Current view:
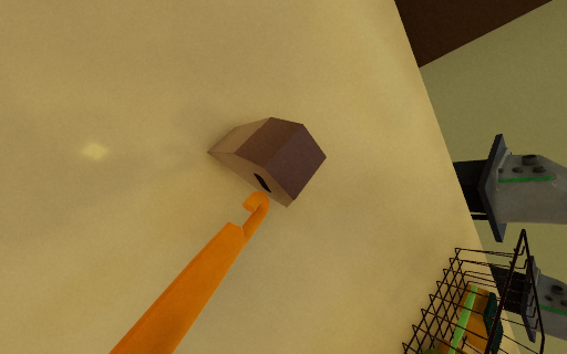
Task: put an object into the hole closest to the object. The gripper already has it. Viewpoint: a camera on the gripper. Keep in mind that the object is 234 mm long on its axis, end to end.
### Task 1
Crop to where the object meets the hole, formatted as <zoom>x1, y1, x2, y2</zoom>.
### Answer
<zoom>120, 120, 320, 320</zoom>
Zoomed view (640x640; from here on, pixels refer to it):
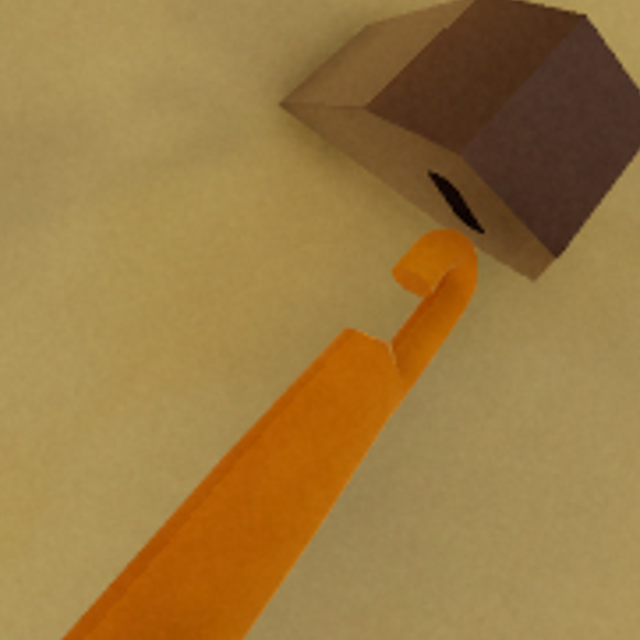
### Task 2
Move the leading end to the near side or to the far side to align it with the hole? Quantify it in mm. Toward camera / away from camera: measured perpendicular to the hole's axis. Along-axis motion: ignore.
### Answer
Hard to tell from this view: probably between 3.0 mm to the near side and 9.0 mm to the far side. A closer look or another angle would help.
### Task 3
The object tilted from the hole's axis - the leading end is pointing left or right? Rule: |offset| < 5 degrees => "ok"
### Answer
ok
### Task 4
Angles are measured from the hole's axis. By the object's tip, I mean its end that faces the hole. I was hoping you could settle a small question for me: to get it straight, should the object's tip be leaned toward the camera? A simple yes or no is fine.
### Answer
Yes
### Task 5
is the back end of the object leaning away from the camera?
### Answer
no
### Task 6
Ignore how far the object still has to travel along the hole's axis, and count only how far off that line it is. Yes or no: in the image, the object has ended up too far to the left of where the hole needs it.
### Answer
No
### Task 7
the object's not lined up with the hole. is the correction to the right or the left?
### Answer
to the left
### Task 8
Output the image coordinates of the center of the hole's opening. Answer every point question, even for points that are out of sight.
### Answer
(456, 203)
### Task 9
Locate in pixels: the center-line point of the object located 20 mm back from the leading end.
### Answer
(394, 339)
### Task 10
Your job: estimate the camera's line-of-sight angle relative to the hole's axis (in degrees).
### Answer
76
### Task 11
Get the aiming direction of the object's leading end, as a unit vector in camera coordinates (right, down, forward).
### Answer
[0.44, -0.58, 0.69]
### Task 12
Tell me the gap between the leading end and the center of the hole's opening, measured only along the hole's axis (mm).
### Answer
5.4
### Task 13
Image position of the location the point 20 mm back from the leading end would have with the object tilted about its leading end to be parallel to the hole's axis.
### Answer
(384, 344)
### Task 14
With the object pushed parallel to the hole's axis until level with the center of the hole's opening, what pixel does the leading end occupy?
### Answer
(487, 221)
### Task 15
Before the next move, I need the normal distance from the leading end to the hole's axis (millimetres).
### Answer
7.3
